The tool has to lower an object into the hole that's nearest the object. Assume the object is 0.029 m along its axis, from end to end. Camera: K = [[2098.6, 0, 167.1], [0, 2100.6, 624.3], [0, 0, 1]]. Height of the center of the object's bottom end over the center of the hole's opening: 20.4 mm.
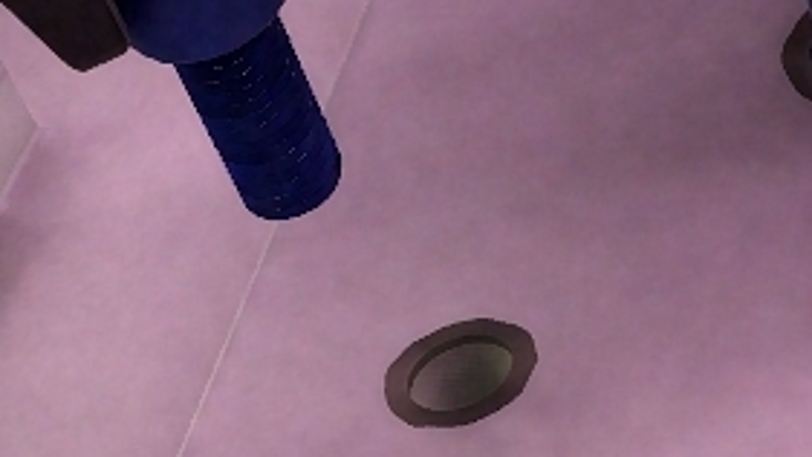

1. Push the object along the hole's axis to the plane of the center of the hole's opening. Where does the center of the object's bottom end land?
(378, 374)

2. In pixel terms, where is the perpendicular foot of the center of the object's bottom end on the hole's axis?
(379, 174)

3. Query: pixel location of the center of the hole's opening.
(459, 372)

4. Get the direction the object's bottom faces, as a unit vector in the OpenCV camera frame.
[0.33, 0.47, 0.82]

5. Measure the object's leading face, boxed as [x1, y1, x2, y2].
[241, 139, 345, 224]

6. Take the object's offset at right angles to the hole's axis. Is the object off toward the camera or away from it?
away

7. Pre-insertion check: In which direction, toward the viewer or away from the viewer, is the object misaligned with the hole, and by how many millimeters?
Away from the viewer, 4.0 mm

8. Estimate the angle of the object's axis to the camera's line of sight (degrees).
44°

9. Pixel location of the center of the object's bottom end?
(293, 181)

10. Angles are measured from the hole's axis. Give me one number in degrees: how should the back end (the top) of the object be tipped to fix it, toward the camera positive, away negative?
-14°

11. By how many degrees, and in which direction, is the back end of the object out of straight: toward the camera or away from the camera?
14°, toward the camera
